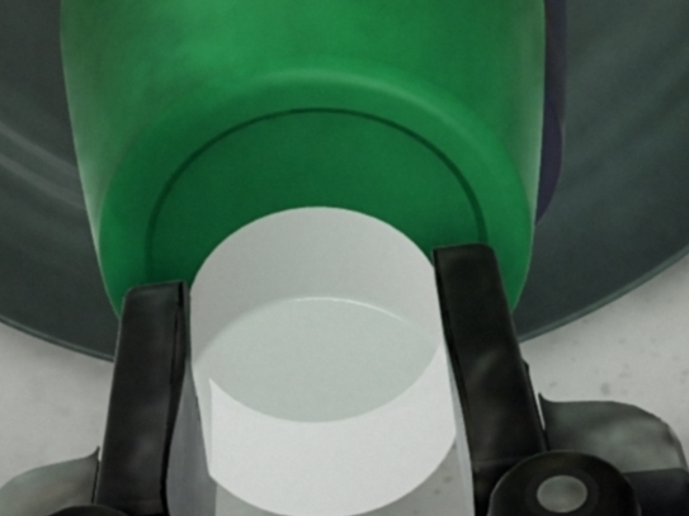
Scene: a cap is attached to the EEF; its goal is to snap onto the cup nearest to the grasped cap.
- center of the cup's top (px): [315, 256]
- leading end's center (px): [315, 319]
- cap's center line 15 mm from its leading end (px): [320, 398]
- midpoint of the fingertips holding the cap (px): [316, 330]
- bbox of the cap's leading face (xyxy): [187, 207, 445, 422]
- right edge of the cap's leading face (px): [445, 311]
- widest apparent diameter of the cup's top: 436 px
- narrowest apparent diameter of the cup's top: 367 px
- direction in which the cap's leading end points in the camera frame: [-0.01, -0.47, 0.88]
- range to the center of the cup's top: 18.2 cm
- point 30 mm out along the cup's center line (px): [325, 416]
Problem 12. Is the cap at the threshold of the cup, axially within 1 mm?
no
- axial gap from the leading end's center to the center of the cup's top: 8 mm
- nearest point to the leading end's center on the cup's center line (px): [317, 294]
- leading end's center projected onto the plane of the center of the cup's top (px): [313, 280]
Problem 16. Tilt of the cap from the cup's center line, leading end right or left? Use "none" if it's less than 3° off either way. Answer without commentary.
none
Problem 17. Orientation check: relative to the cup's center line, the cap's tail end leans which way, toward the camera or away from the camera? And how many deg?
toward, 1°
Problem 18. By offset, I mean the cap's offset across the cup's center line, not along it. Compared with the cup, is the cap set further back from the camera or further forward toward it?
Further back
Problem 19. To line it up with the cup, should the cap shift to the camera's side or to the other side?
the camera's side
